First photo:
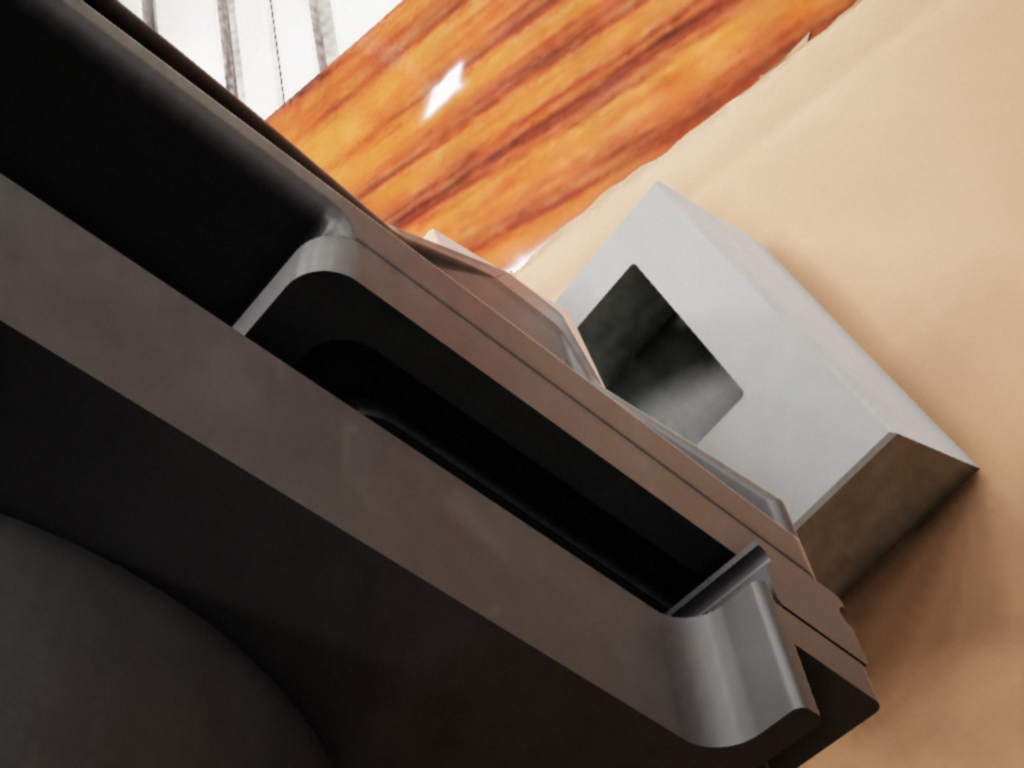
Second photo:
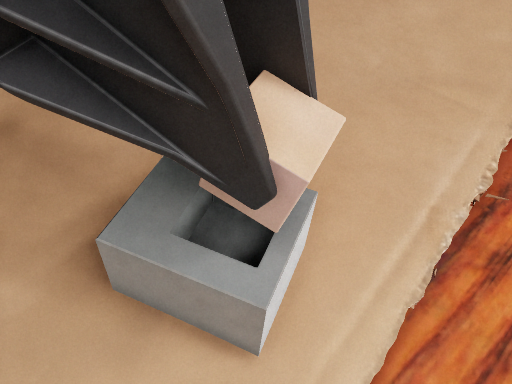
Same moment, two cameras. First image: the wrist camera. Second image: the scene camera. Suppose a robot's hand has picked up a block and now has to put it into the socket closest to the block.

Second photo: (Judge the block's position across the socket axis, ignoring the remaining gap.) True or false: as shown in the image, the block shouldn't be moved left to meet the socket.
False
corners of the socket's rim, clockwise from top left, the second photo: (212, 169), (291, 197), (257, 268), (168, 233)
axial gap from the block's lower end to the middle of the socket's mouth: 6.4 mm
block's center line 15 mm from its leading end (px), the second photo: (270, 151)
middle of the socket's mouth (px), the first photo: (620, 397)
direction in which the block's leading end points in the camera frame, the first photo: [0.71, 0.38, 0.59]
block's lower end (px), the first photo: (533, 433)
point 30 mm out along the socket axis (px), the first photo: (489, 354)
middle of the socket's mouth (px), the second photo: (232, 214)
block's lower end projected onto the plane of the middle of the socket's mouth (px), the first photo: (558, 440)
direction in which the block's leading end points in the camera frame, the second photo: [-0.26, 0.53, 0.81]
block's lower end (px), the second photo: (257, 179)
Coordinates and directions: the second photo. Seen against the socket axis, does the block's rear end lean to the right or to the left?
right
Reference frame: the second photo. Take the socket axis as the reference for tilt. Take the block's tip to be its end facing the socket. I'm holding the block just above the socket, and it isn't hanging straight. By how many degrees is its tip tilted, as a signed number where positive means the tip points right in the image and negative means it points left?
-12°
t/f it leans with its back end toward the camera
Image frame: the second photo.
true
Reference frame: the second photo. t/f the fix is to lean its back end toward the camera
false
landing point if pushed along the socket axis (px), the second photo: (256, 192)
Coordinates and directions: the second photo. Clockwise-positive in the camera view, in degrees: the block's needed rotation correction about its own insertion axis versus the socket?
-4°
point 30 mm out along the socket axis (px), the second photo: (235, 146)
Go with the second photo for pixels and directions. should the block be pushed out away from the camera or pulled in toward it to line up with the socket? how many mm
pulled in toward the camera, 10.5 mm
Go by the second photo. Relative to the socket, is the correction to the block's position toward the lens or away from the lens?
Toward the lens
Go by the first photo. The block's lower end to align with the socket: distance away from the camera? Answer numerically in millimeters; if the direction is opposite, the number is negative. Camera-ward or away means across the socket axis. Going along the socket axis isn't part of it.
-9.1
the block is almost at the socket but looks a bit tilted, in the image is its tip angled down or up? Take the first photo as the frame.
its tip is angled down.
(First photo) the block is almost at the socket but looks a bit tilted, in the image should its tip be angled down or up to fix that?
its tip should be angled up.
